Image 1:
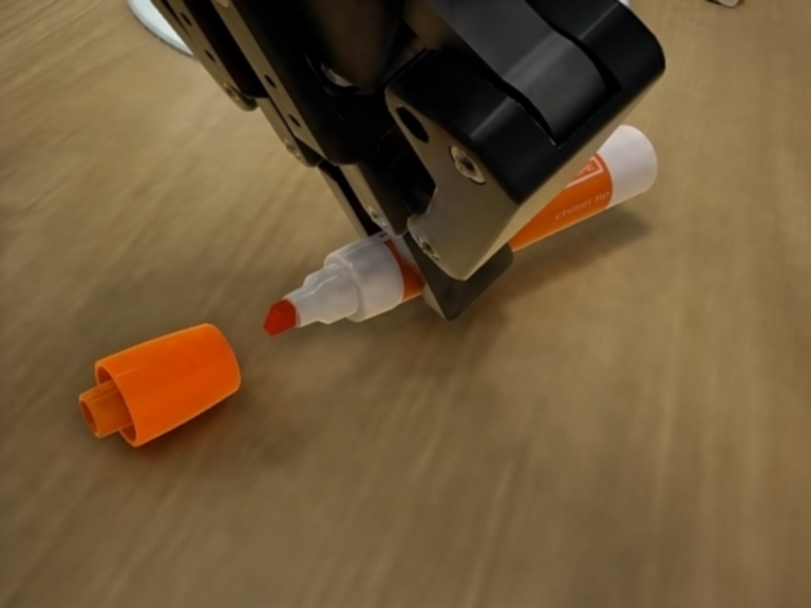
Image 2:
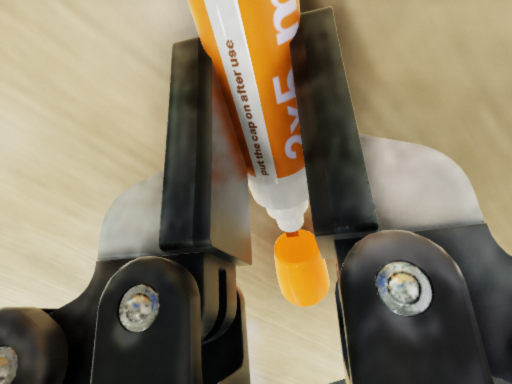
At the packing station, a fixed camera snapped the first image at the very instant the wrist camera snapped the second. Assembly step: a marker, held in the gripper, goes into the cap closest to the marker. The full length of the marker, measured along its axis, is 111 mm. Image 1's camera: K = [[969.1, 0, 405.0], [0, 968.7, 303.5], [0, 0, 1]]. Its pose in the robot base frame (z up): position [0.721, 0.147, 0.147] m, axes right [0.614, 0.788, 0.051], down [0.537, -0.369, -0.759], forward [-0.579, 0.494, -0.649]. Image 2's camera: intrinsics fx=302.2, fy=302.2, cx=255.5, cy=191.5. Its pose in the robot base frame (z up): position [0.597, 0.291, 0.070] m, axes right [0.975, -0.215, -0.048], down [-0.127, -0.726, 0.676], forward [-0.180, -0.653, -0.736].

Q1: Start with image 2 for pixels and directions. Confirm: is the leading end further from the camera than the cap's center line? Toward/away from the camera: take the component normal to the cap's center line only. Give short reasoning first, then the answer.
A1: Image 2: leading end at (293, 232), cap at (296, 246)
Image 1: leading end at (266, 326), cap at (221, 356)
Let g be the gap along the axis, d the offset away from image 2's camera, and s the offset to the right in image 2
s ≈ 0.0 mm
In image 2 it looks 4.0 mm out along the axis: 0.61 g + 0.79 d = 4.0
In image 1 it looks 10.8 mm out along the axis: 0.95 g - 0.25 d + 0.19 s = 10.8
Solving: g = 10.6 mm, d = -3.1 mm
Answer: no
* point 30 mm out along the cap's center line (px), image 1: (342, 302)
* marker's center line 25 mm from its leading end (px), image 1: (364, 282)
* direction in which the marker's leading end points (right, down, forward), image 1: [-0.79, 0.38, -0.48]
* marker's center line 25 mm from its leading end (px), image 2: (279, 167)
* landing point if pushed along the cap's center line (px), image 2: (297, 254)
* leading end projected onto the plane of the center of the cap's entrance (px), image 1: (221, 346)

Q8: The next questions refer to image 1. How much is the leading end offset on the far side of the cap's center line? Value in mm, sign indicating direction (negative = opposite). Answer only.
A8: -2.4

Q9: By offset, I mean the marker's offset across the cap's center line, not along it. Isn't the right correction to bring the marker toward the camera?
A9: No

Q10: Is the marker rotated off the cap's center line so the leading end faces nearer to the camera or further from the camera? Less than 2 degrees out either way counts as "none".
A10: none
